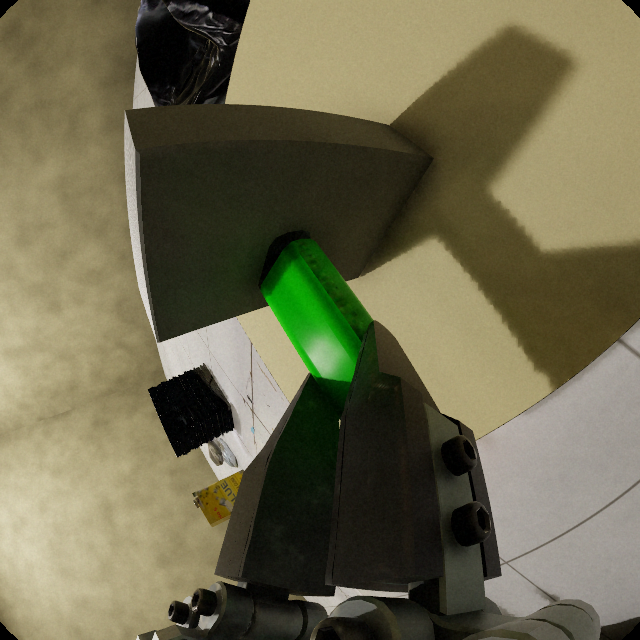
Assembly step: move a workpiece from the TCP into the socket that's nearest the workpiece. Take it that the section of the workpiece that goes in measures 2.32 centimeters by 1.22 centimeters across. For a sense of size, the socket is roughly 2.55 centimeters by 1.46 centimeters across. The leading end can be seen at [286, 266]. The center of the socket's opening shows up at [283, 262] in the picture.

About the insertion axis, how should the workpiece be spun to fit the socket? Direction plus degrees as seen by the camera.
CCW 13°
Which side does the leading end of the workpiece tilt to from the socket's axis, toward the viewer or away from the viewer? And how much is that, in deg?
Toward, 3°
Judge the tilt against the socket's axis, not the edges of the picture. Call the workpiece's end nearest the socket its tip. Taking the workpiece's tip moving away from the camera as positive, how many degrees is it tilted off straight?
-3°
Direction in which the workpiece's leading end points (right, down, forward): [-0.54, -0.80, 0.28]
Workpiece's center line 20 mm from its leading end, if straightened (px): [323, 318]
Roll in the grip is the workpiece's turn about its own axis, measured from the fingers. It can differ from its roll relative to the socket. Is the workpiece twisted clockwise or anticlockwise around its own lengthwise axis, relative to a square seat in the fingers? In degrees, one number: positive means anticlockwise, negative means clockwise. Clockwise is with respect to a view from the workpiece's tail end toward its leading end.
11
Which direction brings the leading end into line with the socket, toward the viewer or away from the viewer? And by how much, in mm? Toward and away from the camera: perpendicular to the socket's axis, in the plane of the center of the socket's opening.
Away, 2.2 mm
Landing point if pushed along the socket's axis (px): [281, 259]
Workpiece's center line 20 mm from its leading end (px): [322, 320]
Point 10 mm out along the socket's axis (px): [300, 285]
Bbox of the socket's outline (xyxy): [258, 230, 310, 289]
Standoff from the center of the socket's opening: 3.3 mm
